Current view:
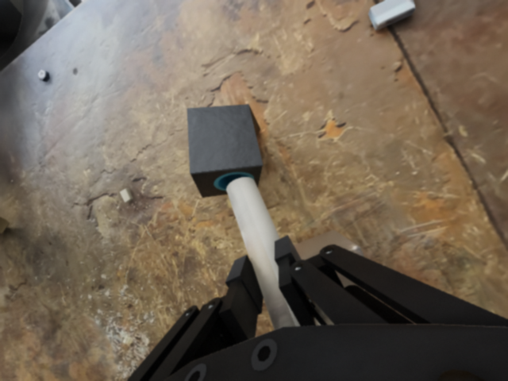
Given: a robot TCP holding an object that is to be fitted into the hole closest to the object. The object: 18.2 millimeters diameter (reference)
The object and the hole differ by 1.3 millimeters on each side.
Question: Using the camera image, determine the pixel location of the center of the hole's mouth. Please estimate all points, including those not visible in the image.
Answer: (234, 182)
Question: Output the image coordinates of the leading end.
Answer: (240, 186)
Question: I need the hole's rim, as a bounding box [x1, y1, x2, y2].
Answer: [217, 174, 250, 189]
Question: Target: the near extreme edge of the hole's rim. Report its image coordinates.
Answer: (232, 174)
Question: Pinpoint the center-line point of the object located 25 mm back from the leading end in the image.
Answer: (254, 221)
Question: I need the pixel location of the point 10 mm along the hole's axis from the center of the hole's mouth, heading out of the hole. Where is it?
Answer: (236, 196)
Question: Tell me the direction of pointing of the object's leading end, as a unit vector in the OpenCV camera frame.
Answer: [-0.34, -0.80, 0.49]
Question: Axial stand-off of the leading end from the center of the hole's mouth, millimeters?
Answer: 5 mm
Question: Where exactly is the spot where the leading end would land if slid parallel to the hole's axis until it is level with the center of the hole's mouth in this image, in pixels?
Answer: (239, 179)
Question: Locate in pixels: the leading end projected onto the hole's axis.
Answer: (235, 189)
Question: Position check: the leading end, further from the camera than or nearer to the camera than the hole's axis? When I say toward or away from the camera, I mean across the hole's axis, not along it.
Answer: nearer
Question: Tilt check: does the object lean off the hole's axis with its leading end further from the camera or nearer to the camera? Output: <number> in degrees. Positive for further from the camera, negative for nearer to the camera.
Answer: 8
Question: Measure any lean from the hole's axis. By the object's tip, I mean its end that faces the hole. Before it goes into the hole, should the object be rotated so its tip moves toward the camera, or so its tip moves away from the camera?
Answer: It should be rotated so its tip moves toward the camera.
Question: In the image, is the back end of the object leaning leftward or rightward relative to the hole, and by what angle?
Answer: Rightward, 10°
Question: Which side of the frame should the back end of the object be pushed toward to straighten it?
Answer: Left
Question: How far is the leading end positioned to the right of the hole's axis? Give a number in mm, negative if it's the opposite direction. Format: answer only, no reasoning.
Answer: 4
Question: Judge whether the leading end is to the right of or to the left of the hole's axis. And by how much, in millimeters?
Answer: 4 mm right
